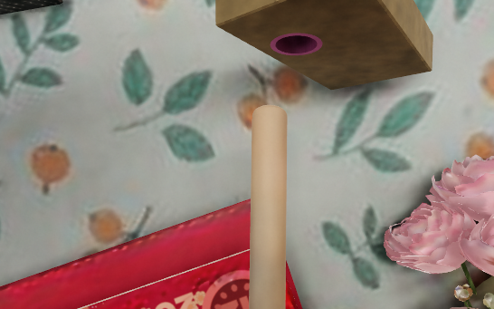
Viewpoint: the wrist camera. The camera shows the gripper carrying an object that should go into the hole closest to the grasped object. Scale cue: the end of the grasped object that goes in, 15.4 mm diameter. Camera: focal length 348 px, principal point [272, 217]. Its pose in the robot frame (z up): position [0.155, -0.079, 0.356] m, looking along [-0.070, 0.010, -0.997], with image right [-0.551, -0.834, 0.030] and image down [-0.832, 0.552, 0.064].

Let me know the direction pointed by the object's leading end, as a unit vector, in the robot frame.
[0.82, -0.56, -0.12]
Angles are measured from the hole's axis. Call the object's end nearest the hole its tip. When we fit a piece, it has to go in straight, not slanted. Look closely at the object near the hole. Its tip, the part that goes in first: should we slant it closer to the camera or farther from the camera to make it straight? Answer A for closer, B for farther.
A
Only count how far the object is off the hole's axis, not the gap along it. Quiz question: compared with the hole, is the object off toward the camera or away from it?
Toward it
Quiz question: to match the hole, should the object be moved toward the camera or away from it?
Away from it
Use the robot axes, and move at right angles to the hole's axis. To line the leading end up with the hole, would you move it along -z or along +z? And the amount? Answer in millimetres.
10 mm -z
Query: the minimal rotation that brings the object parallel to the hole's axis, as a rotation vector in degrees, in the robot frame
[-4, -6, 0]
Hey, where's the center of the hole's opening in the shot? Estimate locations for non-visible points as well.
[296, 45]
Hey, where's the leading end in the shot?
[269, 107]
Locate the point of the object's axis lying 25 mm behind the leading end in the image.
[269, 163]
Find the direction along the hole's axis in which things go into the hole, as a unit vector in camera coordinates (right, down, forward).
[0.01, -1.00, -0.06]
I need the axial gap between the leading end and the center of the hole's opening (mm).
31
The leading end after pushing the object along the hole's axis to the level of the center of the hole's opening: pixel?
[270, 34]
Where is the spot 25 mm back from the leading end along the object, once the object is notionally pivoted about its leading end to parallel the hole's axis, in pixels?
[269, 164]
